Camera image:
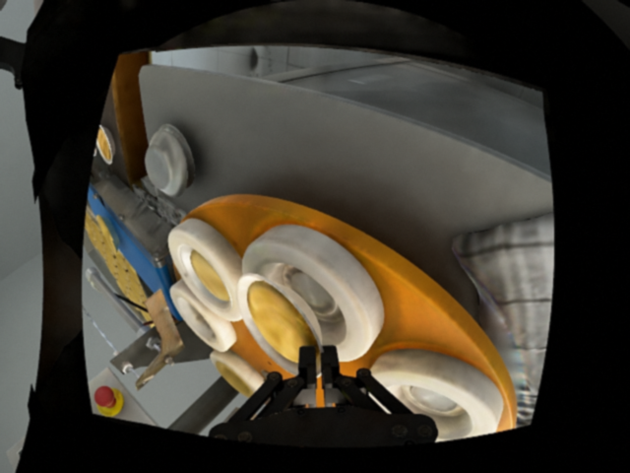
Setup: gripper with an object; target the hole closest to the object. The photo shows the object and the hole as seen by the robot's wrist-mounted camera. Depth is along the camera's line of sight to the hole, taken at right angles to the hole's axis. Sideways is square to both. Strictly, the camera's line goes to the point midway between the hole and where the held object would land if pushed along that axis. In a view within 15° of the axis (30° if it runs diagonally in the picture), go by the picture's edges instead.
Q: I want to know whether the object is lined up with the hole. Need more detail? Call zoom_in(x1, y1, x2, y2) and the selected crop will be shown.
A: zoom_in(230, 210, 390, 370)
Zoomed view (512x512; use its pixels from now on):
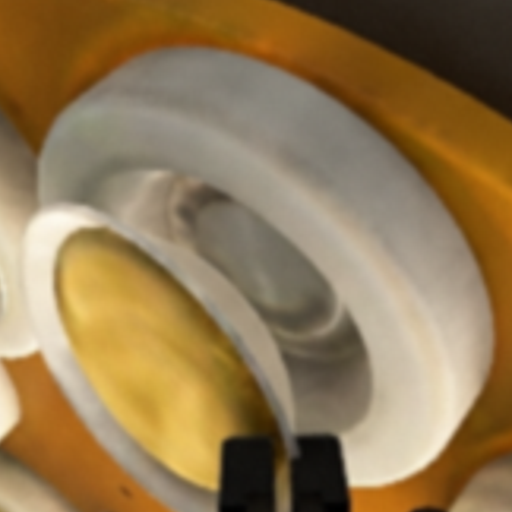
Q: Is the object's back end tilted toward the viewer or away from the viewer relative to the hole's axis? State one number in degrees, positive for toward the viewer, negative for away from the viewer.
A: +1
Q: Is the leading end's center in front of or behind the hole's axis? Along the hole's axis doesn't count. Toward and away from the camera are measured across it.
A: In front
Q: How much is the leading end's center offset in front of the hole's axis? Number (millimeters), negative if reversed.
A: +7
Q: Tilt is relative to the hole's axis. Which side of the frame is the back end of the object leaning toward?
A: Left
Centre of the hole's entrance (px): (223, 315)
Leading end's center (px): (199, 343)
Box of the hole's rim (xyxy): [93, 171, 370, 440]
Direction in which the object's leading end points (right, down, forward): [0.66, -0.39, 0.64]
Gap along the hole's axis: 12 mm
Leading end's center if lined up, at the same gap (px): (186, 352)
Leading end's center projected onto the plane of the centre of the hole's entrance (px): (236, 305)
